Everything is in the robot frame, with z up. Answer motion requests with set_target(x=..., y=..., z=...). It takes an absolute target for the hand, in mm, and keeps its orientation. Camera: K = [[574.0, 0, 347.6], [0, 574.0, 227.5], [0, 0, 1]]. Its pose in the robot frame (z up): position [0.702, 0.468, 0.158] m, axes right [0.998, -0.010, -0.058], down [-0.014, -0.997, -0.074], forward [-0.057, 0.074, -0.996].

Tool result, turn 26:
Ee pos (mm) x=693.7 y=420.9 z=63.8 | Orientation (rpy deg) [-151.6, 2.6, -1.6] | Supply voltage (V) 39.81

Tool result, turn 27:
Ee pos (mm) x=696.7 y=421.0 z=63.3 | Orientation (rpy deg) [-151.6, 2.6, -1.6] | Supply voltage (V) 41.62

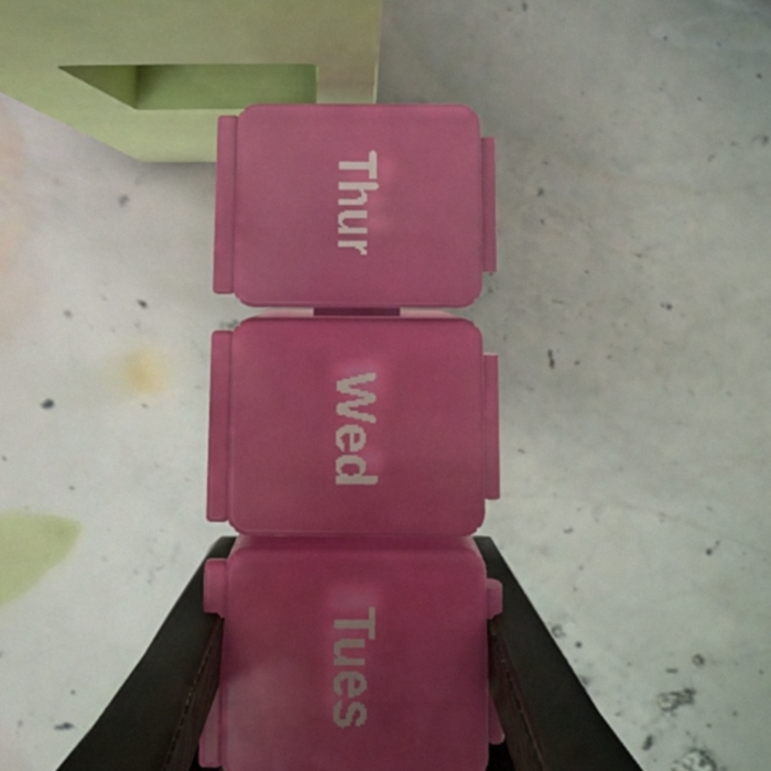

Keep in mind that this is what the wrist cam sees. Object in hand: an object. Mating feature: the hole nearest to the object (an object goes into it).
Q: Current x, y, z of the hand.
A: x=696.7 y=421.0 z=63.3
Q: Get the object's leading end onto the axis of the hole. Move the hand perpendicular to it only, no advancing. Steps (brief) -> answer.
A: Now at x=696.7 y=421.0 z=63.3
Move by x=-25.4 y=0.3 z=-5.4
x: 696.7 - 25.4 = 671.3
y: 421.0 + 0.3 = 421.3
z: 63.3 - 5.4 = 57.9
Answer: set_target(x=671.3, y=421.3, z=57.9)
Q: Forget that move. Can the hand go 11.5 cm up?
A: set_target(x=696.7, y=421.0, z=178.3)
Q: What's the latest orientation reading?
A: [-151.6, 2.6, -1.6]
